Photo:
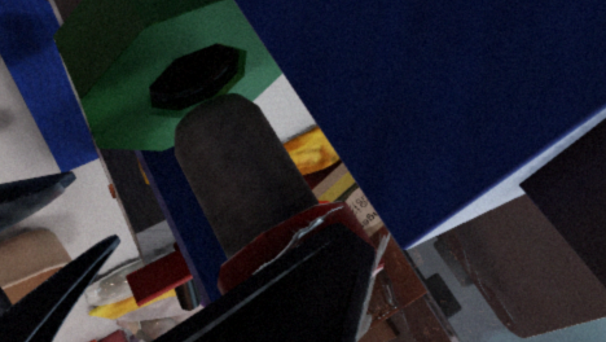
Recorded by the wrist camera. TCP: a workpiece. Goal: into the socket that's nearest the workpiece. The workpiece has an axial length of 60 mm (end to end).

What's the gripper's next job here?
Move the workpiece 1.9 mm right and 2.4 mm away from the camera. Then guide it straight in.
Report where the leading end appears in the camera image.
(210, 117)
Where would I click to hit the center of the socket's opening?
(197, 81)
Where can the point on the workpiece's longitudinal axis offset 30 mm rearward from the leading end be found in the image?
(266, 217)
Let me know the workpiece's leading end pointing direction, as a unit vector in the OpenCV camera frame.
[-0.48, -0.75, 0.45]
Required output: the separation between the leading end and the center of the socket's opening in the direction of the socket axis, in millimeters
12.7 mm
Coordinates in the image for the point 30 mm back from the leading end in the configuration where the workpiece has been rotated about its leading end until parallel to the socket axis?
(266, 217)
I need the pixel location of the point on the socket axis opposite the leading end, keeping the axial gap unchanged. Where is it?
(218, 117)
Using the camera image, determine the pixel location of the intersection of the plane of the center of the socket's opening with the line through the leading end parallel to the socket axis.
(189, 81)
